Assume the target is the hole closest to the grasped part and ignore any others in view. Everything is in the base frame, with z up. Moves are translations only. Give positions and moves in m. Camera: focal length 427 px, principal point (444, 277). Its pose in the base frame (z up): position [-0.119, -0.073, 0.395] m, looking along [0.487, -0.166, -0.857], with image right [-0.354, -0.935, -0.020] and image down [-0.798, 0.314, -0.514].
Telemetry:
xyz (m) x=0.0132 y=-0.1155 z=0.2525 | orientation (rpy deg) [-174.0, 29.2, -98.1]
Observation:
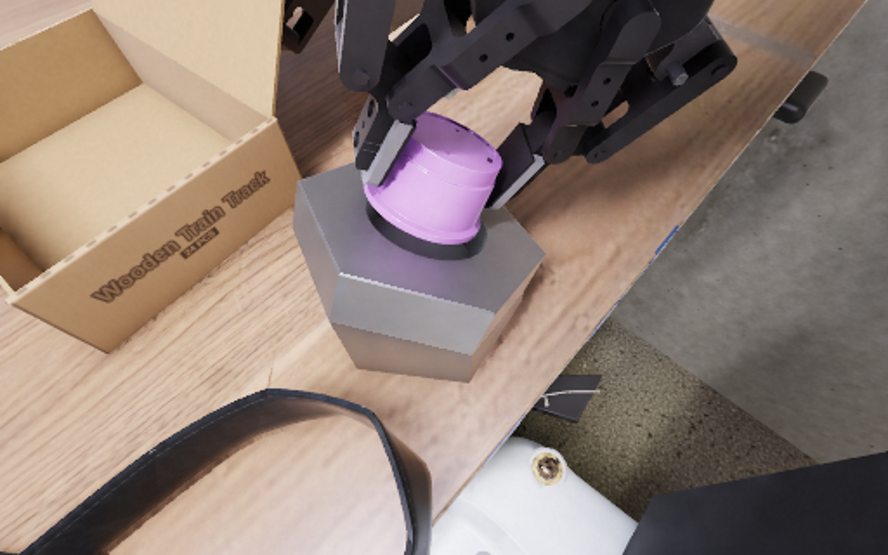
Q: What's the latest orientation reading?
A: [-174.0, 29.2, -98.1]
